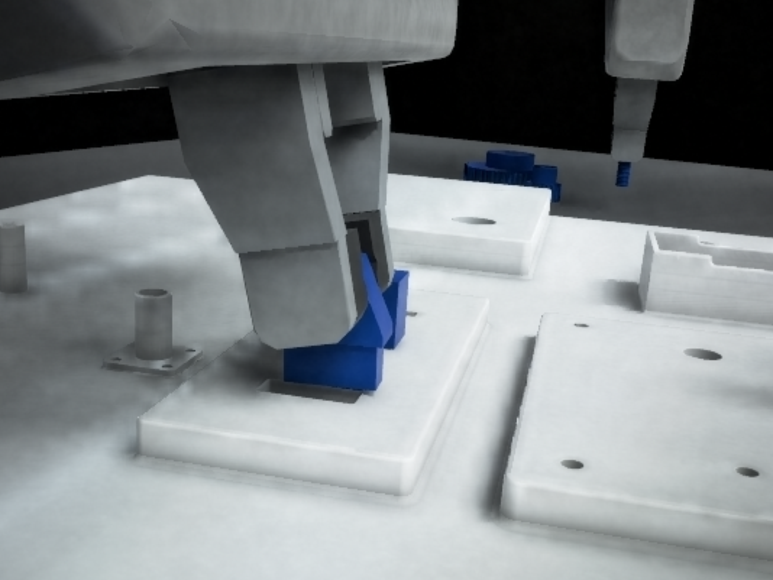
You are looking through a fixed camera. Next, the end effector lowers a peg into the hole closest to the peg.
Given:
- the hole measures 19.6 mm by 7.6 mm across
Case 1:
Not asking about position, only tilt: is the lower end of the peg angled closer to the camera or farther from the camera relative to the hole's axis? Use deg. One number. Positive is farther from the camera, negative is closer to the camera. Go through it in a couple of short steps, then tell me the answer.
If it were straight, the peg would be seen about 70° from end-on
It's seen about 70° from end-on
Its top leans 70 - 70 = 0°
=> 0

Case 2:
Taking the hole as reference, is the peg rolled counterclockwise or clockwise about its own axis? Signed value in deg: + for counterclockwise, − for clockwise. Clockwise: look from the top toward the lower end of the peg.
1

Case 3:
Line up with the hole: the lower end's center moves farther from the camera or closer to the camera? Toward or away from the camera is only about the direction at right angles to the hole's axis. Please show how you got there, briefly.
Lower end at [333, 380], hole at [310, 390]
Gap along the axis ≈ 1.3 mm
Pushed straight in, it lands at [333, 386]
Its miss has a component of 4.6 px farther from the camera
Scale that way ≈ 1.77 px/mm
Offset = 4.6 / 1.77 = 2.6 mm
=> Closer

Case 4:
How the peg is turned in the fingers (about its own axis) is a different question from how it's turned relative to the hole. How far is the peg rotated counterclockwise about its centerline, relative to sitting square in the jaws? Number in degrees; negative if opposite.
1

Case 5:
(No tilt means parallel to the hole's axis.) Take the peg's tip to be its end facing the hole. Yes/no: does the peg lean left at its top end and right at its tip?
yes

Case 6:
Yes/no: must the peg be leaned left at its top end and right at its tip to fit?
no

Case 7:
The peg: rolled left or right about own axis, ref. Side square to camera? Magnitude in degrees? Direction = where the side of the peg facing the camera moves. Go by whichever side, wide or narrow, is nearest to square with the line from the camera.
14° left
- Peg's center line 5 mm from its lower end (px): [333, 356]
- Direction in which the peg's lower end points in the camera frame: [-0.04, 0.95, 0.30]
